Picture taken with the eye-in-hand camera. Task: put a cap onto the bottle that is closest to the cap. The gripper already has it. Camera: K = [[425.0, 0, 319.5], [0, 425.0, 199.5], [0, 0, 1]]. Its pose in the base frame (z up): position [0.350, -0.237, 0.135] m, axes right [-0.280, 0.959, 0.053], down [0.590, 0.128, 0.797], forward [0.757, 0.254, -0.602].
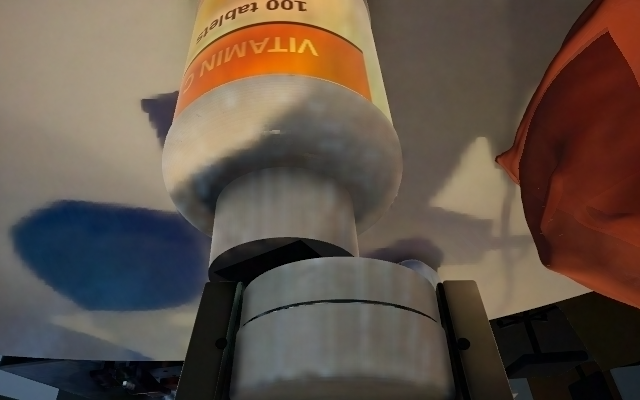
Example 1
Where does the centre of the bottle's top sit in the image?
[285, 277]

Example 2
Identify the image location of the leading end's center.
[338, 304]

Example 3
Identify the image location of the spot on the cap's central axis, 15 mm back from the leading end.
[340, 383]

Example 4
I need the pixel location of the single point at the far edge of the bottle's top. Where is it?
[290, 307]

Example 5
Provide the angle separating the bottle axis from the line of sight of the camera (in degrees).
63°

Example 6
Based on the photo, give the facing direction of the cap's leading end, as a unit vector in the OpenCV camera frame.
[0.00, -0.79, 0.61]

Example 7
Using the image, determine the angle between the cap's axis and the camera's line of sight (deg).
66°

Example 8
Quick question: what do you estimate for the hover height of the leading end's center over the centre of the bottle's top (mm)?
6 mm

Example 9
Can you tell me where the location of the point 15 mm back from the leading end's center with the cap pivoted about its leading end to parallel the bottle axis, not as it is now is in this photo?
[345, 383]

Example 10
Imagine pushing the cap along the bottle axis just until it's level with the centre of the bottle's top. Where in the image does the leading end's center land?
[336, 278]

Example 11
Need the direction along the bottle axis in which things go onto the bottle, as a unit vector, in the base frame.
[0.00, 0.00, -1.00]

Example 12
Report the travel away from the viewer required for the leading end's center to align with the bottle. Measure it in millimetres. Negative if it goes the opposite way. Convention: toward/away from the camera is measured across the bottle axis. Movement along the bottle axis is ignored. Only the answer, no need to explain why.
-2

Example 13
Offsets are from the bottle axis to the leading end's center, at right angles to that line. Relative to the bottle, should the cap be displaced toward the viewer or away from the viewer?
Toward the viewer

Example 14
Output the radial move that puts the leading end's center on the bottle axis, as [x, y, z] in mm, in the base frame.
[1.5, -10.5, 0.0]

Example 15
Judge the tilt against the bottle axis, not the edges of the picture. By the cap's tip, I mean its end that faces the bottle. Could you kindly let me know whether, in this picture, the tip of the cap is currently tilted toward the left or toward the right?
The tip is tilted toward the right.

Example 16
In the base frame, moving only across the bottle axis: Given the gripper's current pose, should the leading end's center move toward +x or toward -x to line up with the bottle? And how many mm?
+x, 2 mm

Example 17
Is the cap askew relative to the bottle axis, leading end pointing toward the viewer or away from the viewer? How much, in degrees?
away, 1°

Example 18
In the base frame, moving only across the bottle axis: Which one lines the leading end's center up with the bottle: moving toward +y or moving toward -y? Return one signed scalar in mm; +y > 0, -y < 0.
-11
